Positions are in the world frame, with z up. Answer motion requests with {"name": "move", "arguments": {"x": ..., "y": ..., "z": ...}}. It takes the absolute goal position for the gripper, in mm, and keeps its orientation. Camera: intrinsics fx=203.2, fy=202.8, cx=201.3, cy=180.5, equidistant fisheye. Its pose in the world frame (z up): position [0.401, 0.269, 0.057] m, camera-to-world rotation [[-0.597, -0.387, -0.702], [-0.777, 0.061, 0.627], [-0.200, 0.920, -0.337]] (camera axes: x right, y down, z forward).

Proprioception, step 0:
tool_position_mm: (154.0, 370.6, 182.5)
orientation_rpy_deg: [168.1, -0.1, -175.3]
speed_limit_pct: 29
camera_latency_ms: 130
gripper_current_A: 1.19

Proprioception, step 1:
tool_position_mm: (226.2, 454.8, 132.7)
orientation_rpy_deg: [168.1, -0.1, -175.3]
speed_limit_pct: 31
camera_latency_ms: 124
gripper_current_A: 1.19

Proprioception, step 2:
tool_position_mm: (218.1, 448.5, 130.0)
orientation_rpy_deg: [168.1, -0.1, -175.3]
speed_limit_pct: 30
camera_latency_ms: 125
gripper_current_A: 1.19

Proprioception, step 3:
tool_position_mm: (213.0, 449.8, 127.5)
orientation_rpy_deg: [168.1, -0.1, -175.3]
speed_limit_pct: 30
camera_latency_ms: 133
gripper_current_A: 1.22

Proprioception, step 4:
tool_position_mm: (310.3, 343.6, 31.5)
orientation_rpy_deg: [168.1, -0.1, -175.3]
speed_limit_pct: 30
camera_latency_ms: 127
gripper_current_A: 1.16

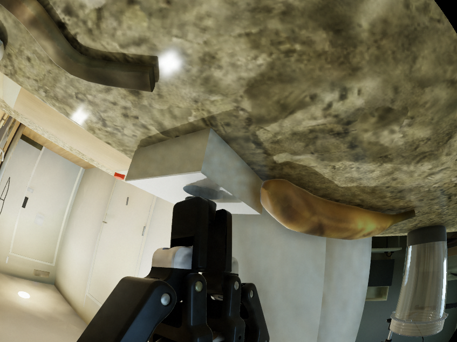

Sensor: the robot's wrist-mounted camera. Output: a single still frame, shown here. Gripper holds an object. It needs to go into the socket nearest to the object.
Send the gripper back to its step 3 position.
{"name": "move", "arguments": {"x": 213.0, "y": 449.8, "z": 127.5}}
